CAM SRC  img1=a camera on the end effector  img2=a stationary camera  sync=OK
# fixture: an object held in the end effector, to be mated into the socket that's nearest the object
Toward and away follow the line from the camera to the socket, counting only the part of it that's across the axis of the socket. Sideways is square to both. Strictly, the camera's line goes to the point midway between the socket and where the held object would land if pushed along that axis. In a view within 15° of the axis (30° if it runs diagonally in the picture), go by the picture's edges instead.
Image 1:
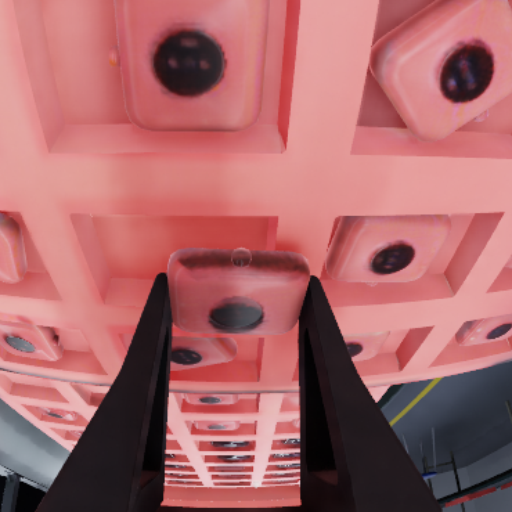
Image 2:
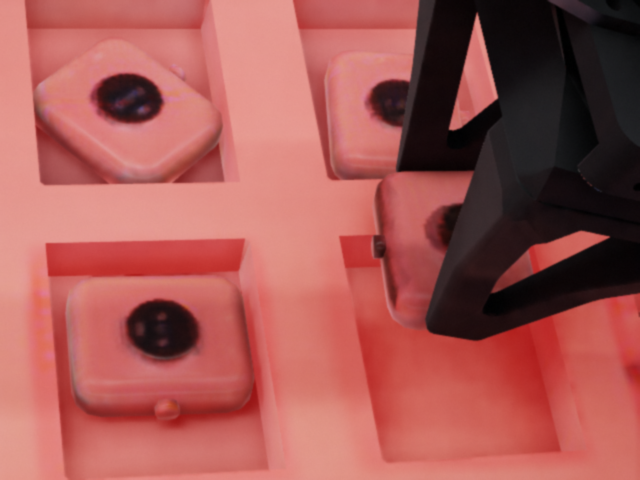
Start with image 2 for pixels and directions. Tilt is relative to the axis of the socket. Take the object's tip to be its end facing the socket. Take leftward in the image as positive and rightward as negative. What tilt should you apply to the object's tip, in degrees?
3°

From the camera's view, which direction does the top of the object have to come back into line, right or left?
Right

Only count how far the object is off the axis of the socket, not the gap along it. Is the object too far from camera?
Yes

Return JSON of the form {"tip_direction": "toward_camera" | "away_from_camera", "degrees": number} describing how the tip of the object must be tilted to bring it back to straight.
{"tip_direction": "toward_camera", "degrees": 2}

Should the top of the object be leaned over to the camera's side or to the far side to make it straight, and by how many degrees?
To the far side, 2 degrees.

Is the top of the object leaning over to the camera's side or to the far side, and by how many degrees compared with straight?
To the camera's side, 2 degrees.

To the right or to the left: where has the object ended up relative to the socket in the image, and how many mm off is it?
To the left, 10 mm

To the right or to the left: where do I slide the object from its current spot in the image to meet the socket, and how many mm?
To the right, 10 mm

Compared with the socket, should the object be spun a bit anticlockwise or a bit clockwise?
anticlockwise

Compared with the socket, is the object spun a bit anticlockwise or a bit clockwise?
clockwise
